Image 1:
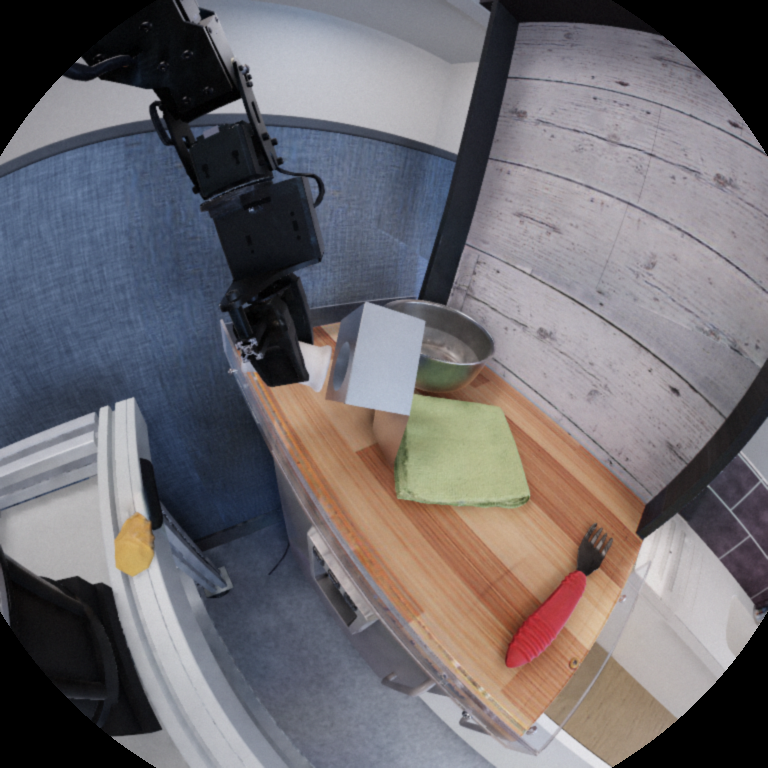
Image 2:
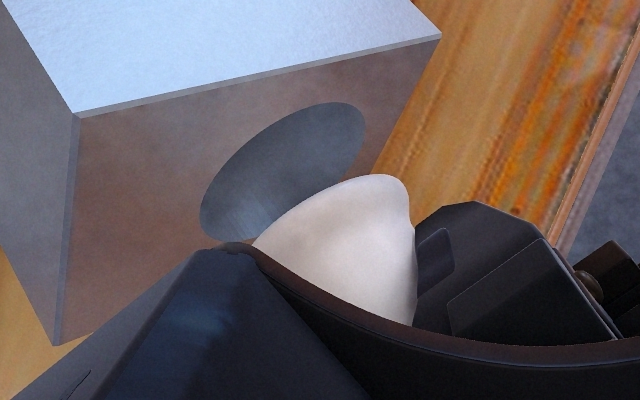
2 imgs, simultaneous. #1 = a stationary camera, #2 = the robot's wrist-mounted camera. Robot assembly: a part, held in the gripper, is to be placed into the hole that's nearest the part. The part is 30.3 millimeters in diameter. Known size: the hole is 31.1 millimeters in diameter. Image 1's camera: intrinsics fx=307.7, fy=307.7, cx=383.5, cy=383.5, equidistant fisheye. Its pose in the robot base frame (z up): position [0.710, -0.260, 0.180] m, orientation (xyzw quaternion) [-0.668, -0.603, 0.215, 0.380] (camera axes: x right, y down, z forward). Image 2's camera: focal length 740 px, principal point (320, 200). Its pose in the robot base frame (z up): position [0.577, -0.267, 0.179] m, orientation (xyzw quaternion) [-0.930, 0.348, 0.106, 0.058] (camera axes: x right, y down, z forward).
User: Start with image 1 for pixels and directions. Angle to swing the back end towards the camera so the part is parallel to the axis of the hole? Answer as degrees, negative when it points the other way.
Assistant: 5

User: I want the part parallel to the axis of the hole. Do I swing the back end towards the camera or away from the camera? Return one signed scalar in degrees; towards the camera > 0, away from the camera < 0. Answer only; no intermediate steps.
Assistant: 5

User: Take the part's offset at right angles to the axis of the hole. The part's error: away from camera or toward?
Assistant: Away from the camera.

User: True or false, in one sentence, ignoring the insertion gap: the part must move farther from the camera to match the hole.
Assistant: False, it must not move farther from the camera.

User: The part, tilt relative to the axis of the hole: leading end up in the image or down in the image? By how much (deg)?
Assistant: down, 3°

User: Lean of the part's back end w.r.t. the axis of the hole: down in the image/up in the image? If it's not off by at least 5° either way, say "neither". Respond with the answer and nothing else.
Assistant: neither
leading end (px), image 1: (325, 369)
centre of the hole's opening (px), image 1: (340, 366)
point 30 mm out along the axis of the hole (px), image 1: (293, 355)
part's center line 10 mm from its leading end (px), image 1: (310, 365)
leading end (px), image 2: (320, 229)
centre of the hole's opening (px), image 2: (285, 176)
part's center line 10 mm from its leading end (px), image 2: (351, 280)
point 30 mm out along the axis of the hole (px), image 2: (399, 325)
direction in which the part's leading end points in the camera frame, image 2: [-0.49, -0.79, 0.38]
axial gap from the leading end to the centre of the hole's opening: 8 mm
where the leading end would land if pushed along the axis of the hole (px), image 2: (293, 193)
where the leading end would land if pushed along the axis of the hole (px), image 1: (337, 372)
